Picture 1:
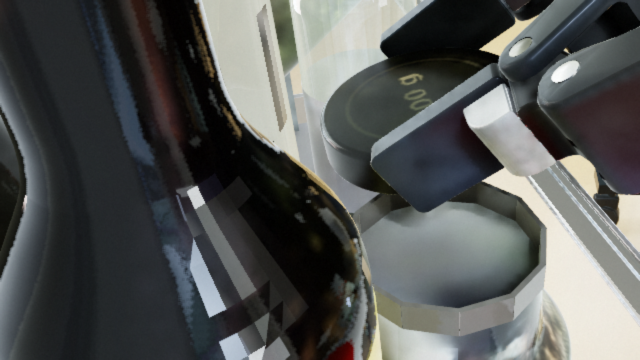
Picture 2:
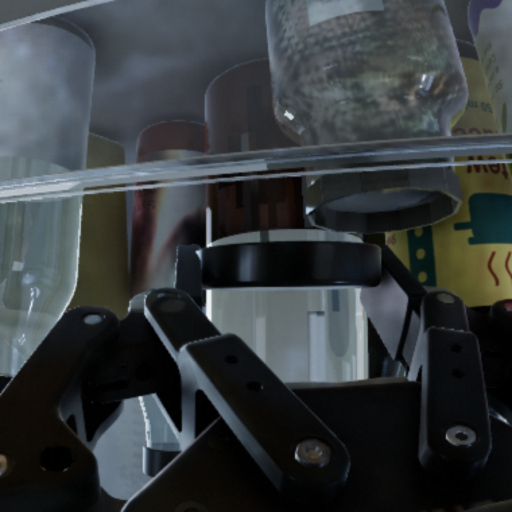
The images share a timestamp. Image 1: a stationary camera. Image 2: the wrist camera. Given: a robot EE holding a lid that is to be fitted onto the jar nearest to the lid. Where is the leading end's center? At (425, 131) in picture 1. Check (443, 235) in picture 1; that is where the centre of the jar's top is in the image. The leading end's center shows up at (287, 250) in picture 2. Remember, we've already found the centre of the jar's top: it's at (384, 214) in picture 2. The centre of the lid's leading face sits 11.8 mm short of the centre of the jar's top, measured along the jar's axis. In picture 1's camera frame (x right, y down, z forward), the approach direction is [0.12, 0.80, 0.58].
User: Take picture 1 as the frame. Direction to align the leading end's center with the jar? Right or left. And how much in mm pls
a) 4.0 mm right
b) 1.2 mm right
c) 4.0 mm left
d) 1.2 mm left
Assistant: a

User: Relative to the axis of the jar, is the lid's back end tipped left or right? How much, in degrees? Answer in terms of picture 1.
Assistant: Left, 7°

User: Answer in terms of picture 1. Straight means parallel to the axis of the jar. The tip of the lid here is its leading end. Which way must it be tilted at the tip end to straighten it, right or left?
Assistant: left

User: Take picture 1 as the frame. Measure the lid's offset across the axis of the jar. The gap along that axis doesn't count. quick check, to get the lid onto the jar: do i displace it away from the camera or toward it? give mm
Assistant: toward the camera, 32.3 mm

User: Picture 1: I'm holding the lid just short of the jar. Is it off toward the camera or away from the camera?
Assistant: It's off away from the camera.

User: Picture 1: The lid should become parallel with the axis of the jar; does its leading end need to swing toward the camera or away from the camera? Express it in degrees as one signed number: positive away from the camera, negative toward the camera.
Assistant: -1

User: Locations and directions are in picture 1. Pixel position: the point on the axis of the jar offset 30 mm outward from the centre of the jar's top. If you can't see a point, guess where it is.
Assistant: (441, 138)

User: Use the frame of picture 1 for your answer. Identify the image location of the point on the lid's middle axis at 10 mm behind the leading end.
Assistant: (420, 101)

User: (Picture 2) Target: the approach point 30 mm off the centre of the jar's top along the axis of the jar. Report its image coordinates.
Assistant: (390, 306)

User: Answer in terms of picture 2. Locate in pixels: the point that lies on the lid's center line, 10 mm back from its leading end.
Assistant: (288, 282)

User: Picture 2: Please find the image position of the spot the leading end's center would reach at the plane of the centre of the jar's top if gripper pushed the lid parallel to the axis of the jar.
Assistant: (286, 214)

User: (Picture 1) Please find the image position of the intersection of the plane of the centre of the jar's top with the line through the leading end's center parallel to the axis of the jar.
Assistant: (427, 164)

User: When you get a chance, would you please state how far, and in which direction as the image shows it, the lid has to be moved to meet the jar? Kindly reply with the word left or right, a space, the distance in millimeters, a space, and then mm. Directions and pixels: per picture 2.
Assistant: right 32.0 mm

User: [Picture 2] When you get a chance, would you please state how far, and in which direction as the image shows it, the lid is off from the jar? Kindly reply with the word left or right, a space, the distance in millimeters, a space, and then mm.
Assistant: left 32.0 mm

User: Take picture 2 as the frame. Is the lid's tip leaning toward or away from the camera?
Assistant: It's leaning toward the camera.

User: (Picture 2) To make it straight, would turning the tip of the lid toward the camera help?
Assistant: No
